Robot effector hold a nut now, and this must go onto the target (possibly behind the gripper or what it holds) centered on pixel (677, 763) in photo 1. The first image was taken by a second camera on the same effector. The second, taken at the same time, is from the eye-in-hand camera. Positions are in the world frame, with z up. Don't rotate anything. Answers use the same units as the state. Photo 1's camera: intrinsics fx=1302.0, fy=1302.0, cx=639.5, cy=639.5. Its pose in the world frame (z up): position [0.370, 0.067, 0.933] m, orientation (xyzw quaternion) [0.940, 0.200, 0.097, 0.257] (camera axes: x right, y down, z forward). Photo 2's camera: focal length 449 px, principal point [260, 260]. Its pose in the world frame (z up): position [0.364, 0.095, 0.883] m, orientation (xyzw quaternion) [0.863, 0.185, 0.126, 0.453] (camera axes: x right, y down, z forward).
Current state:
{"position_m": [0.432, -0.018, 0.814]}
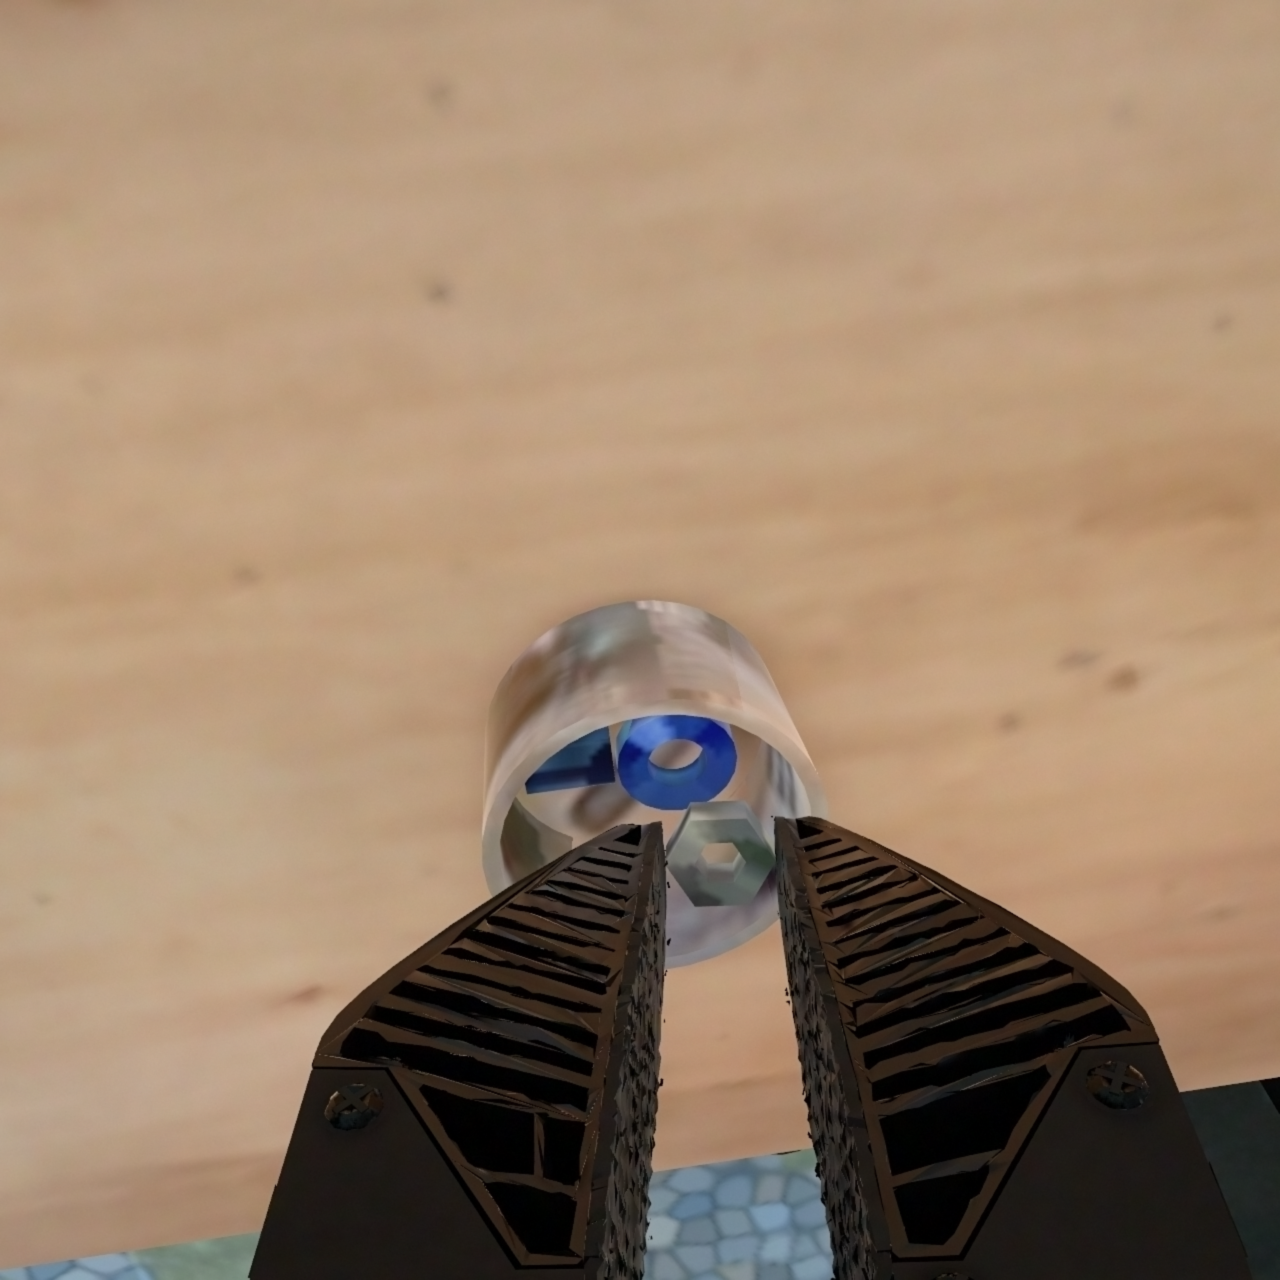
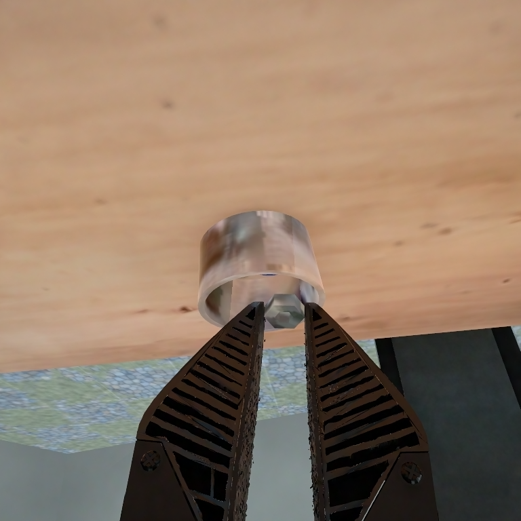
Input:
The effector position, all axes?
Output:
[0.432, -0.018, 0.814]
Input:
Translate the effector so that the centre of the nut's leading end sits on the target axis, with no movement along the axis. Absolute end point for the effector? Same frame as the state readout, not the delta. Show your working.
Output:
Now at [0.432, -0.018, 0.814]
Move by [-0.003, -0.002, 0.000]
x: 0.432 - 0.003 = 0.429
y: -0.018 - 0.002 = -0.020
z: 0.814 + 0.000 = 0.814
=> [0.429, -0.020, 0.814]
